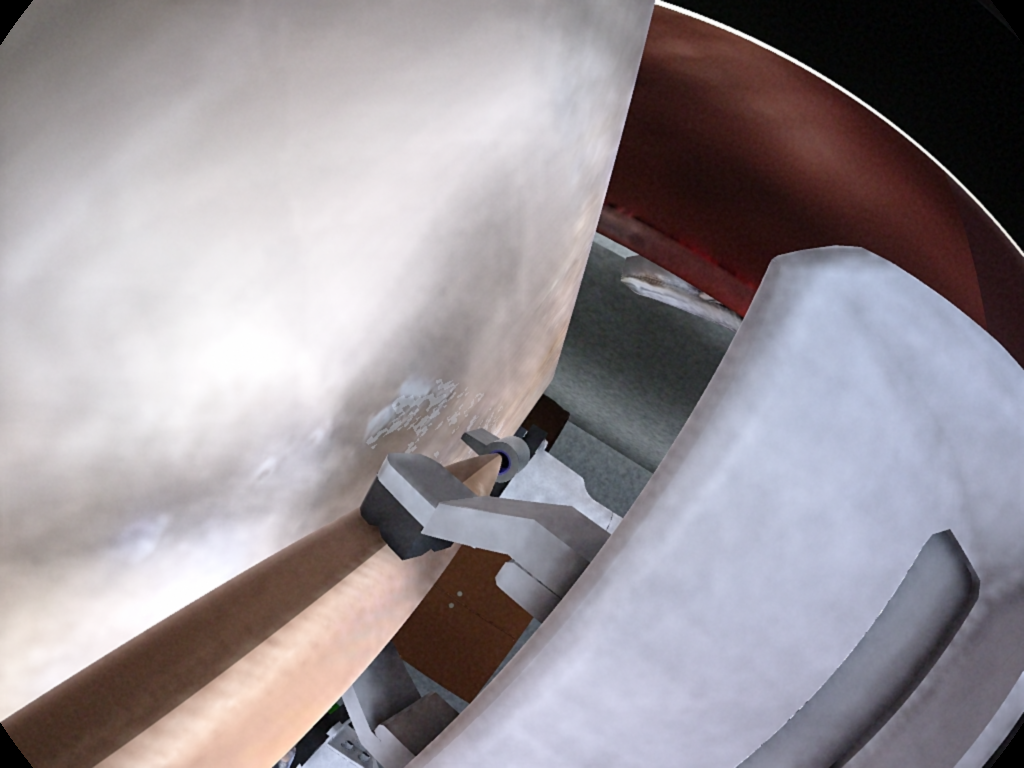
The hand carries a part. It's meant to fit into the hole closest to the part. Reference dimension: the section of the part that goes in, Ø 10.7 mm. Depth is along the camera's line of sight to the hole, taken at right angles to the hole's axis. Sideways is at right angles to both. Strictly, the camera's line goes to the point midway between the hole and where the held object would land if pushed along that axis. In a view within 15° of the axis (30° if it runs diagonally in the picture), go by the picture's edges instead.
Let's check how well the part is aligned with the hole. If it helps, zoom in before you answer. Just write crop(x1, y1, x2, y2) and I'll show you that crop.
crop(440, 400, 540, 500)
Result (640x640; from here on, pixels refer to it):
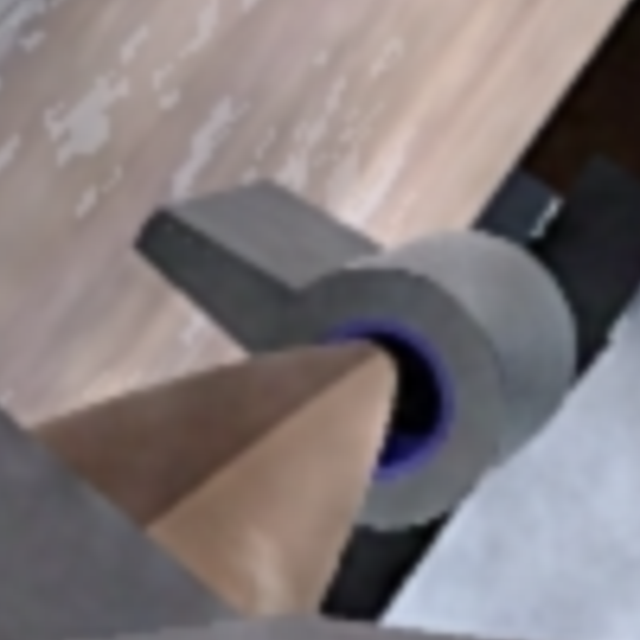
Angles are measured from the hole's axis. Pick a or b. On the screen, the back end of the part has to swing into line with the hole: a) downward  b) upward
b
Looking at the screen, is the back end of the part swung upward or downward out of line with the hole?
downward
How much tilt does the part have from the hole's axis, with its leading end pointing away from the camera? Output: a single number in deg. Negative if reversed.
+2
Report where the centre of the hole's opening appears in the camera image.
x=373, y=399
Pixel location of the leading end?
x=363, y=373
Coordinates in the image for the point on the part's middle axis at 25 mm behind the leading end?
x=301, y=428
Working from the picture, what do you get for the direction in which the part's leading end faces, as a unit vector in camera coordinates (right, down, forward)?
[0.16, 0.00, 0.99]
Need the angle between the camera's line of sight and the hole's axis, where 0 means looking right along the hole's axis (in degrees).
17
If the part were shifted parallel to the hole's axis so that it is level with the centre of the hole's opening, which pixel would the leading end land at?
x=372, y=369
